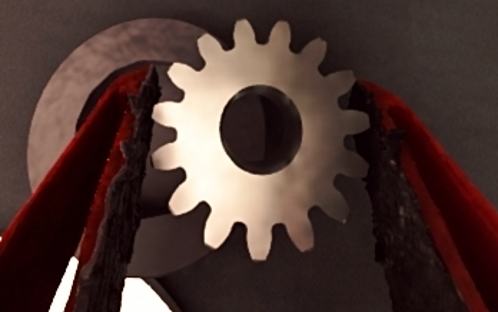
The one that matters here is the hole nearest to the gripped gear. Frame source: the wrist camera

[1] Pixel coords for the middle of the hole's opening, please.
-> (147, 134)
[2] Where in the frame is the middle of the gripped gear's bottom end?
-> (253, 126)
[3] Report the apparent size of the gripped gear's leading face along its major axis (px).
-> 189 px
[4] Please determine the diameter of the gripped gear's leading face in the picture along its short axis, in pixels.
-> 173 px
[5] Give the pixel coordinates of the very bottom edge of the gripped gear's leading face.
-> (254, 228)
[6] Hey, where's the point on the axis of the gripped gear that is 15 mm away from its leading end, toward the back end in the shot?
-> (257, 127)
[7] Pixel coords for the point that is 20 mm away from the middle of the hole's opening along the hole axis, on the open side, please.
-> (133, 137)
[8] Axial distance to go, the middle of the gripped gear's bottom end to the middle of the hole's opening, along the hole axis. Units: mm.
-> Can't tell exactly when looking along the axis: about 24 to 39 mm. A look from the side would help.
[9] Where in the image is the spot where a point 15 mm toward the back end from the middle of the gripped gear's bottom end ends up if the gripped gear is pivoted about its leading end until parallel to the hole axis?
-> (256, 127)
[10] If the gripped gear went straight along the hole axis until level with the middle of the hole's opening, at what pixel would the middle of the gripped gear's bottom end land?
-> (248, 125)
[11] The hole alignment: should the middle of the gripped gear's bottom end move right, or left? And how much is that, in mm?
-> Left, 30 mm
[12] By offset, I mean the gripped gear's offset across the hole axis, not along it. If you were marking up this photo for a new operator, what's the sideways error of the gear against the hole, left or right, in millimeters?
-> Right, 30 mm
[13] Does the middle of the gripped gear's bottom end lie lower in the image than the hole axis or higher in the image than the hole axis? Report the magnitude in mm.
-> Higher, 3 mm
